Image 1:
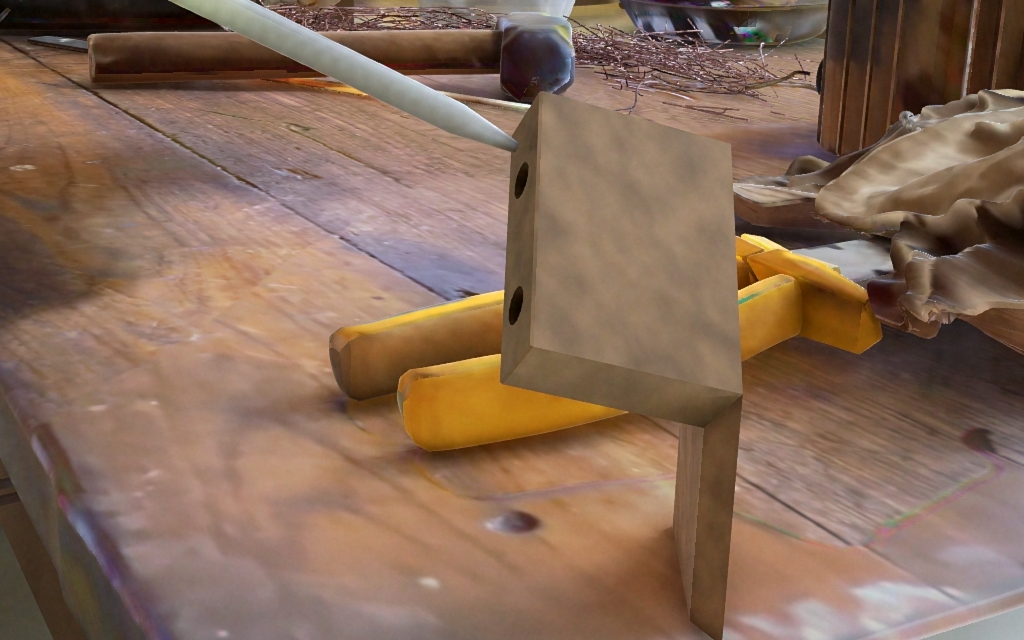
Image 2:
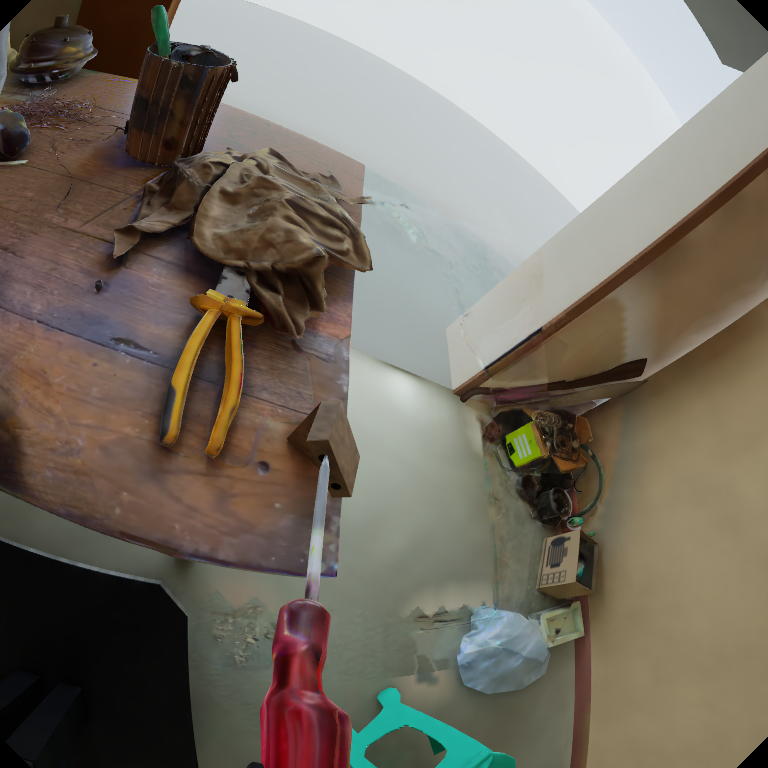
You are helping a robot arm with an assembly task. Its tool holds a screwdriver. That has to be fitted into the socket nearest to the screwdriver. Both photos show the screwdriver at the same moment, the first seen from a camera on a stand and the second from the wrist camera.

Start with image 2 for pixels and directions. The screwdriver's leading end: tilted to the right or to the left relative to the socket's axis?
Left
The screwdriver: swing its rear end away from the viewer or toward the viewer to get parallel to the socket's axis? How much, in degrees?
Away, 9°
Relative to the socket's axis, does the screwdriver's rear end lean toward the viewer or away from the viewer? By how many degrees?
Toward, 9°
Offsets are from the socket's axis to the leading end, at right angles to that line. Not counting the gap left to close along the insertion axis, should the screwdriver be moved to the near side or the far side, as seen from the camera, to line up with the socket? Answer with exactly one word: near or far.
far
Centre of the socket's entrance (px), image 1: (521, 180)
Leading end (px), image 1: (516, 147)
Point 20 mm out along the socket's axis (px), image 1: (413, 151)
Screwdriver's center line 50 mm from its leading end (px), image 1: (253, 20)
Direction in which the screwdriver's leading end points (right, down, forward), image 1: [0.85, 0.37, 0.36]
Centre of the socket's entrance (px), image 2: (323, 458)
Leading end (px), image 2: (326, 456)
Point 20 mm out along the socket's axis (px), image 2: (315, 484)
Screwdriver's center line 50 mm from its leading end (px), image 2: (317, 521)
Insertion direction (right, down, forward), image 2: [0.10, -0.56, 0.82]
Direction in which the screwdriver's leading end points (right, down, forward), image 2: [-0.04, -0.45, 0.89]
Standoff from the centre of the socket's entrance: 2.5 mm
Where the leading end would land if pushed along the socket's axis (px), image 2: (327, 453)
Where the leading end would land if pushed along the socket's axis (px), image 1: (529, 151)
